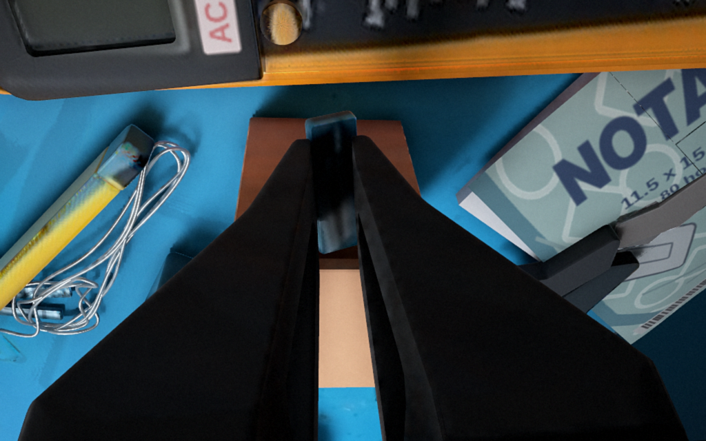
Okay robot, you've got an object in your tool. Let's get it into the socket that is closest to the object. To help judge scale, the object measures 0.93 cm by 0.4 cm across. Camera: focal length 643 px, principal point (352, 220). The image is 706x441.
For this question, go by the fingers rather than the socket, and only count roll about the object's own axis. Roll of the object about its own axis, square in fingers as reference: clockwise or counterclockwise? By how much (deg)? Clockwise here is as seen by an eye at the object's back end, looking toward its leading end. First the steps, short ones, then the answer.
Across its leading end, its midline runs from (317, 251) to (359, 240)
Square in the fingers, that would run from (316, 247) to (361, 244)
So it's rolled about 19° counterclockwise
Answer: counterclockwise, 19°

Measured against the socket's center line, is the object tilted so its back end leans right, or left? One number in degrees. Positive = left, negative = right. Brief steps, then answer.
Leading end at (338, 245)
20 mm back along its center line: (333, 160)
If it were straight, that would be at (343, 161)
The difference has a component of 10.0 px left
At about 5.3 px/mm, that's 10.0 / 5.3 = 1.9 mm
Its back end leans asin(1.9 / 20) = 5° that way, so its leading end points right
Answer: +5

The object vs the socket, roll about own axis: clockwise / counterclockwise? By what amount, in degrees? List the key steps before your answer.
Across its leading end, its midline runs from (317, 251) to (359, 240)
Matched to the socket, that would run from (316, 247) to (361, 244)
So it's rolled about 18° counterclockwise
Answer: counterclockwise, 18°

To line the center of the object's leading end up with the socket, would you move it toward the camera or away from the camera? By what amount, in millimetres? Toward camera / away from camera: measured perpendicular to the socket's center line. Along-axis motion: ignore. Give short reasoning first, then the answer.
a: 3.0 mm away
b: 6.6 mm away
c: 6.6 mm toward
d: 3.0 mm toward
Leading end at (338, 245), socket at (340, 247)
Gap along the axis ≈ 2.9 mm
Pushed straight in, it lands at (338, 256)
Its miss has a component of 8.9 px toward the camera
Scale that way ≈ 2.92 px/mm
Offset = 8.9 / 2.92 = 3.0 mm
Answer: a

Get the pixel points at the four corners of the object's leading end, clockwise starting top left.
(314, 246), (356, 235), (363, 245), (321, 256)

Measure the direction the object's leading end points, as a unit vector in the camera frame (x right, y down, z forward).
[0.04, 0.82, 0.57]

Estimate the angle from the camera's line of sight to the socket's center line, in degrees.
52°

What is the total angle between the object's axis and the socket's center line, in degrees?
5°
